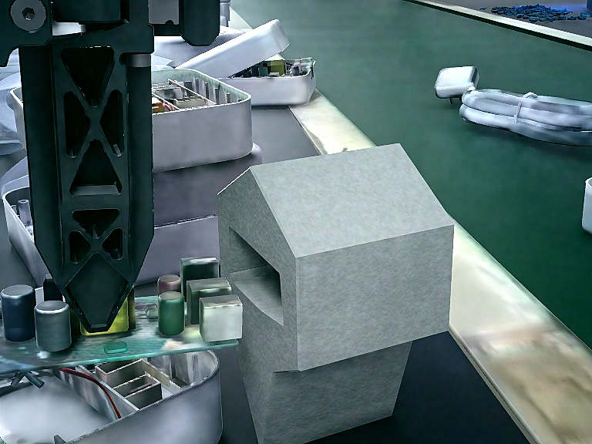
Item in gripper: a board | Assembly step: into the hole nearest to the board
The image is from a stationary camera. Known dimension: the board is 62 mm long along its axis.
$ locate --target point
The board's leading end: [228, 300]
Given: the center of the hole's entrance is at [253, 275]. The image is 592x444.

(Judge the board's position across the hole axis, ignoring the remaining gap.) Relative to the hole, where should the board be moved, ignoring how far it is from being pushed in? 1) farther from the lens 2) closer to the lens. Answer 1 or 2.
1

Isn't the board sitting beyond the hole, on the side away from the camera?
No

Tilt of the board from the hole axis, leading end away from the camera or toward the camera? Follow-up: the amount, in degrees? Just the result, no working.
toward, 6°

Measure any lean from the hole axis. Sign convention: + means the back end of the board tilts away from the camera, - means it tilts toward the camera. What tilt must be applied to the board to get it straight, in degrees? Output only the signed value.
-6

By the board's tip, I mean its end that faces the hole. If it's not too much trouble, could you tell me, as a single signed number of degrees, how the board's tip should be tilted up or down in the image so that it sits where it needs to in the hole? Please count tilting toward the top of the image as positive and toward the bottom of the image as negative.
+7°

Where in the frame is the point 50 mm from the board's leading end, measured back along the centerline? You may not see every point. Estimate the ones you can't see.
[42, 318]

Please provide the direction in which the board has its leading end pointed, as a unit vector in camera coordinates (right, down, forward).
[0.95, -0.07, 0.29]

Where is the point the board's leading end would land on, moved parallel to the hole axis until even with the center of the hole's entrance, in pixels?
[259, 293]

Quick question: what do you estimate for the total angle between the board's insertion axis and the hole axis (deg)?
9°
